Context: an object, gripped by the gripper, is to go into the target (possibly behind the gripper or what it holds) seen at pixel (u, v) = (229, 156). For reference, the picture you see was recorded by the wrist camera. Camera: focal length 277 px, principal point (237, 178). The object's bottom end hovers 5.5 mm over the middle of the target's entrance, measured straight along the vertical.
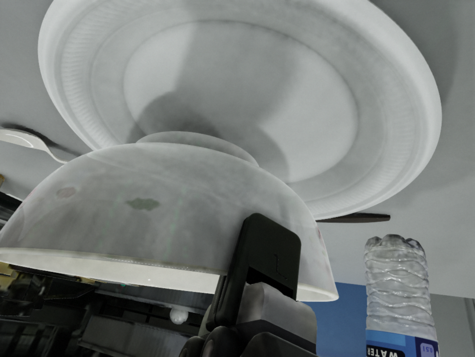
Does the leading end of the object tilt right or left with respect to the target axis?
Left

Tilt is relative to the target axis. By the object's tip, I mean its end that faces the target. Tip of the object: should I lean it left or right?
Right.

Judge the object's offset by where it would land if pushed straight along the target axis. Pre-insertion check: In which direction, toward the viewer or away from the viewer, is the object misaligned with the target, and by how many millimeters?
Away from the viewer, 16.4 mm

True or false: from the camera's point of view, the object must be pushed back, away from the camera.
False

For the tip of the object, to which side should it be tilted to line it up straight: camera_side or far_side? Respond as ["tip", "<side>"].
["tip", "far_side"]

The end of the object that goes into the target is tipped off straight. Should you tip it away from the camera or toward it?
away

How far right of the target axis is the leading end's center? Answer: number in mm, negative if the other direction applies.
-18.8

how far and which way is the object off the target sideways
18.8 mm left

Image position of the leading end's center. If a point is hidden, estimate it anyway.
(197, 167)

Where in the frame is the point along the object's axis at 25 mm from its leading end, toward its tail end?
(190, 201)

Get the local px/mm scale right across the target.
1.5

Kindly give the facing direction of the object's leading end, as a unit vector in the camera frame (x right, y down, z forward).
[0.10, -0.90, 0.42]

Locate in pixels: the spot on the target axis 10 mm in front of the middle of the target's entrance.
(226, 169)

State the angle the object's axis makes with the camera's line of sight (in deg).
64.2

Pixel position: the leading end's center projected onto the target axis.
(227, 163)
